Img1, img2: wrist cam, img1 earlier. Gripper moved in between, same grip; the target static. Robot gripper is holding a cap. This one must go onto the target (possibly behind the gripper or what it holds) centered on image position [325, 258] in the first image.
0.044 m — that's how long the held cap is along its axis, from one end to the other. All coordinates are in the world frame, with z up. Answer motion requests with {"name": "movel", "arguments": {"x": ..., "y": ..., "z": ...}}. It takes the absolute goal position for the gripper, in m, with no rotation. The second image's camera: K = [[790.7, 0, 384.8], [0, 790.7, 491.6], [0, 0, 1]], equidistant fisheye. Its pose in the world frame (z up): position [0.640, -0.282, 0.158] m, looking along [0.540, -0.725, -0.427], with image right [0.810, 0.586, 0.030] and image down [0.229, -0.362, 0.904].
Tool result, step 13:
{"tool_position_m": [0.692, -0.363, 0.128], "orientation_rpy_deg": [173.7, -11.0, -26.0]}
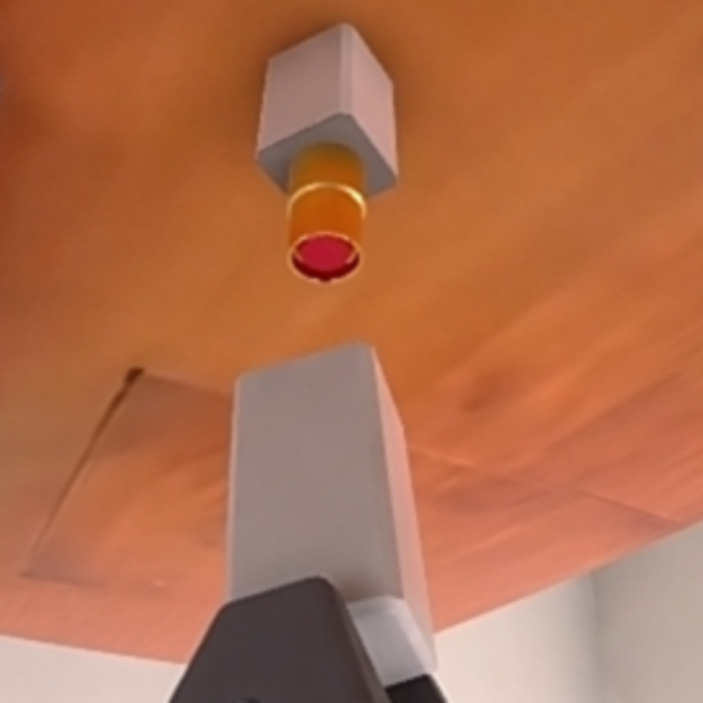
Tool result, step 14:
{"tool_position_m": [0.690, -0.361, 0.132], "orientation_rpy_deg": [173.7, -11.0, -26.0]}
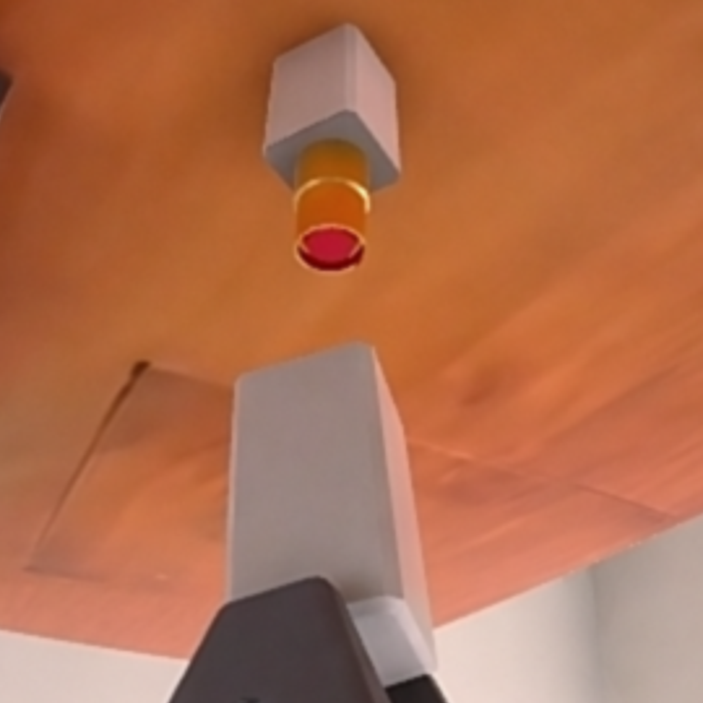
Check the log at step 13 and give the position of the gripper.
[0.692, -0.363, 0.128]

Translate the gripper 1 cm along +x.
{"name": "movel", "arguments": {"x": 0.700, "y": -0.361, "z": 0.132}}
